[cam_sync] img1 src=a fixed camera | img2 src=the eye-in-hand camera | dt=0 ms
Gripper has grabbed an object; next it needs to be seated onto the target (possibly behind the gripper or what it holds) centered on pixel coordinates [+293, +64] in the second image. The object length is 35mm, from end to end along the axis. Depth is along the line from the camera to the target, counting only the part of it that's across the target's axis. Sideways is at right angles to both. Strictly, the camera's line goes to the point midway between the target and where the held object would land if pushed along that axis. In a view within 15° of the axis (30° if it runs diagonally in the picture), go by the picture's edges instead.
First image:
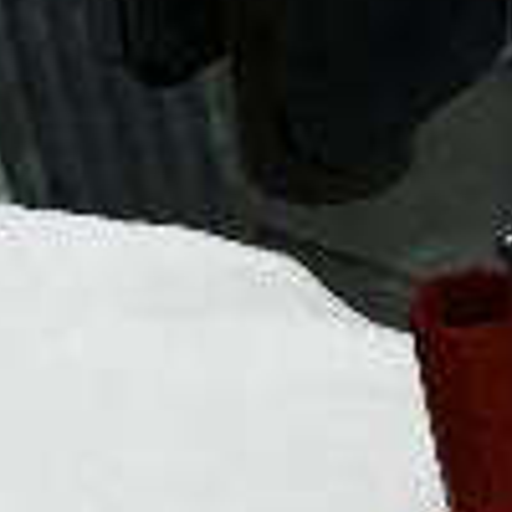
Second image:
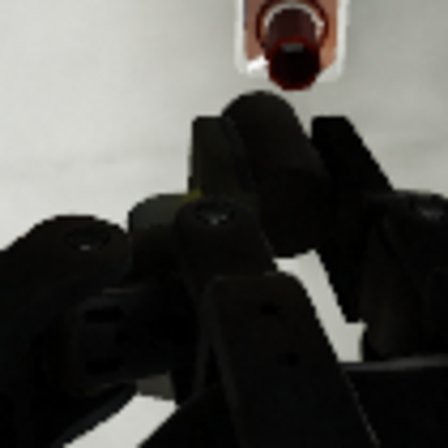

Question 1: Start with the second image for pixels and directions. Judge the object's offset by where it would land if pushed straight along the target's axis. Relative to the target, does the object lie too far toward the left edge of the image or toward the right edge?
It lies too far toward the left edge.

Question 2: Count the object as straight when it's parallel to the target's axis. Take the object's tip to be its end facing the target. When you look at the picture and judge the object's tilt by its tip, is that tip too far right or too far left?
The tip is too far left.

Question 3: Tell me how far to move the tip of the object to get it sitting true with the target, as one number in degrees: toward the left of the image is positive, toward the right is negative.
-11°

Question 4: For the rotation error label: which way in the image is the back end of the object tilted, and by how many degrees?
Right, 11°

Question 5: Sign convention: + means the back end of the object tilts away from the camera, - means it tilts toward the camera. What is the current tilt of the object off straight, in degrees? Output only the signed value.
+4

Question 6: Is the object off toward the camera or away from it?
away

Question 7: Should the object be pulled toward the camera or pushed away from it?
pulled

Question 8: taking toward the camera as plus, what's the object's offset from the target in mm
-8.0 mm
